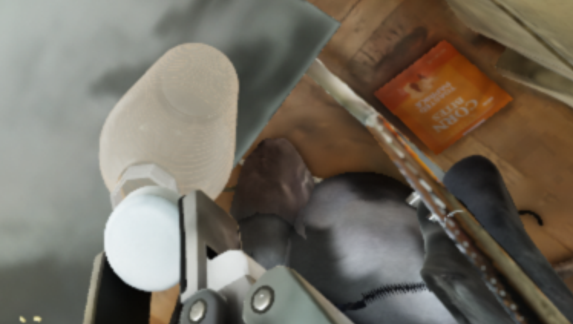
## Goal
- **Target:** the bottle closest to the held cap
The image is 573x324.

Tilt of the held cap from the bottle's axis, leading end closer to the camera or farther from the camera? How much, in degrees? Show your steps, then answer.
If it were straight, the held cap would be seen about 32° from end-on
It's seen about 21° from end-on
Its tail end leans 32 - 21 = 11° closer to the camera, so its leading end points farther from the camera
Final answer: Farther, 11°
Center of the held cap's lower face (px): (156, 230)
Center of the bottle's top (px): (142, 205)
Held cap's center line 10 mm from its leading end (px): (150, 240)
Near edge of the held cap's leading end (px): (173, 189)
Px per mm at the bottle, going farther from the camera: 2.5
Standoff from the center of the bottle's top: 10.9 mm
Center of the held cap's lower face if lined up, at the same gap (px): (135, 220)
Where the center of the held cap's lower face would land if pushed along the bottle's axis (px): (162, 214)
